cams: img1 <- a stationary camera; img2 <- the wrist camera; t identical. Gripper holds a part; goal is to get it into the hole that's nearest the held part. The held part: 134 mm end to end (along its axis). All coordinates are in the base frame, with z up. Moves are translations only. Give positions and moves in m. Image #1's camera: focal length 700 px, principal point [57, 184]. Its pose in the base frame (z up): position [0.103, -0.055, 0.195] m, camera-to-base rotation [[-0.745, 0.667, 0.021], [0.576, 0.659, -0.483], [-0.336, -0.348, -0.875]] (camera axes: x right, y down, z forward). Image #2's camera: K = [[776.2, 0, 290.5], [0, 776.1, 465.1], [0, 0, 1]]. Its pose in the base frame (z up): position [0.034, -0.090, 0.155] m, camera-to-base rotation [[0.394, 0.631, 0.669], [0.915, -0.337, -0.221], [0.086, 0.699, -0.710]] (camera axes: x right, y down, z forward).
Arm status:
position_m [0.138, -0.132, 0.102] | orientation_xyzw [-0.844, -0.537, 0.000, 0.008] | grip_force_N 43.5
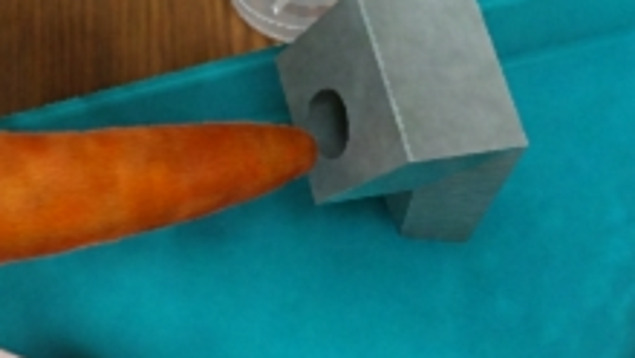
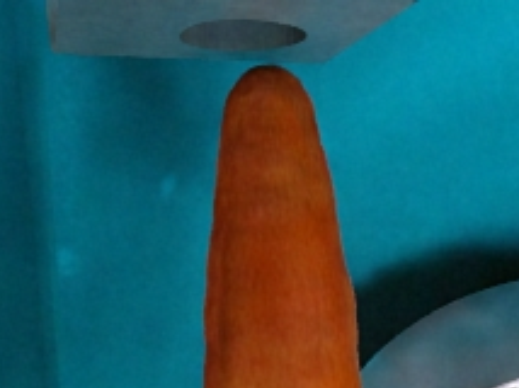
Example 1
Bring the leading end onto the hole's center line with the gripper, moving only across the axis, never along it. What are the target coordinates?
[0.135, -0.134, 0.106]

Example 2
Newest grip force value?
43.5 N
